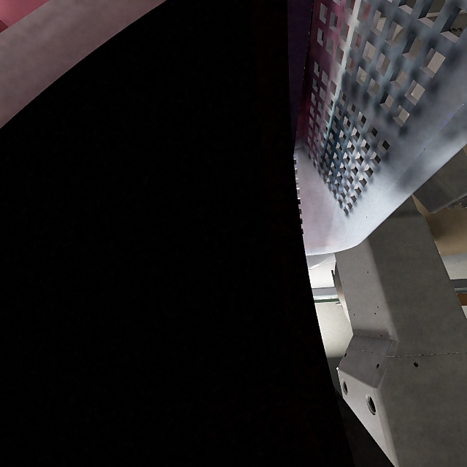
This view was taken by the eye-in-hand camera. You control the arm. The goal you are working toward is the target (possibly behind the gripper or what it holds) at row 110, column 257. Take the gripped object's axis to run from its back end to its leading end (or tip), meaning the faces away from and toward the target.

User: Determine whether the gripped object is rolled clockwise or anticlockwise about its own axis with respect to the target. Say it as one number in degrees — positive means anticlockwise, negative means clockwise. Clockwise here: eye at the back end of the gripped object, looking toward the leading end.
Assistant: 0

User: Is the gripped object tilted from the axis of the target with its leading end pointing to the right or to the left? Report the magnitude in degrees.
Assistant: Left, 1°

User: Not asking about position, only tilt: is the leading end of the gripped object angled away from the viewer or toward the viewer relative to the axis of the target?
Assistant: Away

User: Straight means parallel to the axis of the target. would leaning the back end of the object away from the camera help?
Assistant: yes

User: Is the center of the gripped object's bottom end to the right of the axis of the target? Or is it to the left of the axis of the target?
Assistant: Left

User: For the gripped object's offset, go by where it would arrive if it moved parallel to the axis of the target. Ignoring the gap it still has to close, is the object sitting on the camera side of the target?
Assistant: No

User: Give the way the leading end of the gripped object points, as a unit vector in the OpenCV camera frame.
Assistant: [-0.06, -0.87, 0.48]

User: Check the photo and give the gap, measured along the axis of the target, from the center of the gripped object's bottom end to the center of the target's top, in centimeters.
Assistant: 9.06 cm

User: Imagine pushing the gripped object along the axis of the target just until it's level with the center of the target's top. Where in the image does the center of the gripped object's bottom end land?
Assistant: (217, 138)

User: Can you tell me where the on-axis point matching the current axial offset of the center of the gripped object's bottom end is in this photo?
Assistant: (275, 246)

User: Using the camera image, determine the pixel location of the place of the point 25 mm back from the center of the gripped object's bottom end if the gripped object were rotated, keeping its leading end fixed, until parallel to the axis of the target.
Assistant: (224, 307)
